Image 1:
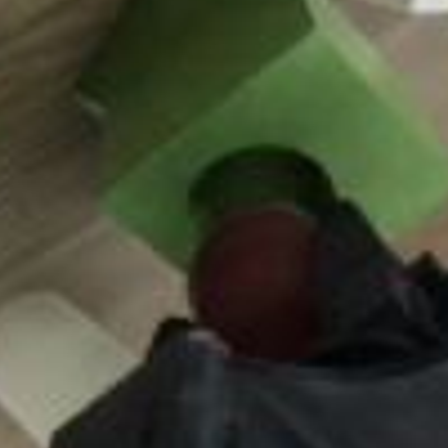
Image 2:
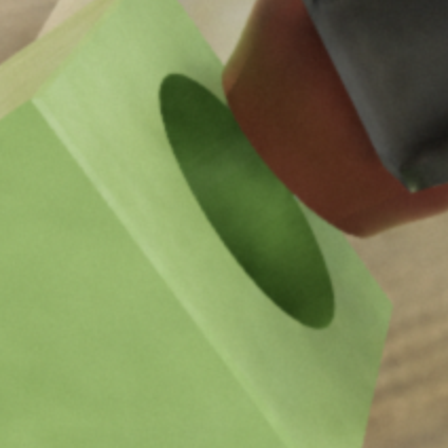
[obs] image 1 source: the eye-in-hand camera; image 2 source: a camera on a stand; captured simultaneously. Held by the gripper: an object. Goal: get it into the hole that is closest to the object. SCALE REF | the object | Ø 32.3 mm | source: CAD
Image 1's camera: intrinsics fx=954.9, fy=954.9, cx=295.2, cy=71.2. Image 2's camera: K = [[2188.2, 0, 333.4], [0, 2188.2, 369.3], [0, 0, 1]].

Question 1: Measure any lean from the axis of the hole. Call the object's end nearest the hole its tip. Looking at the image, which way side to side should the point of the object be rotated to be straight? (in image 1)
Right
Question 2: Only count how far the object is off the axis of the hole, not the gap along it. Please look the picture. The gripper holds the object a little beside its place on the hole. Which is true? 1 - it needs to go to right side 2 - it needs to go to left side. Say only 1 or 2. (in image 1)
1
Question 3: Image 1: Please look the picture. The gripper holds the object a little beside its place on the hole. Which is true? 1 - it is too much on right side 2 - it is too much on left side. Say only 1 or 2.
2
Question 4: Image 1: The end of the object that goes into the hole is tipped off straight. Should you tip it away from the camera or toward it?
away
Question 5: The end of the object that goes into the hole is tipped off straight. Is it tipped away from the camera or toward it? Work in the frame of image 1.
toward
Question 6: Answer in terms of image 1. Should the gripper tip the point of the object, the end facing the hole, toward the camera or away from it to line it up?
Away from it
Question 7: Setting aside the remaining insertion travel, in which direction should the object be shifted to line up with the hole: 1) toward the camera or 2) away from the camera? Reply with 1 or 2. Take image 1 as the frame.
1
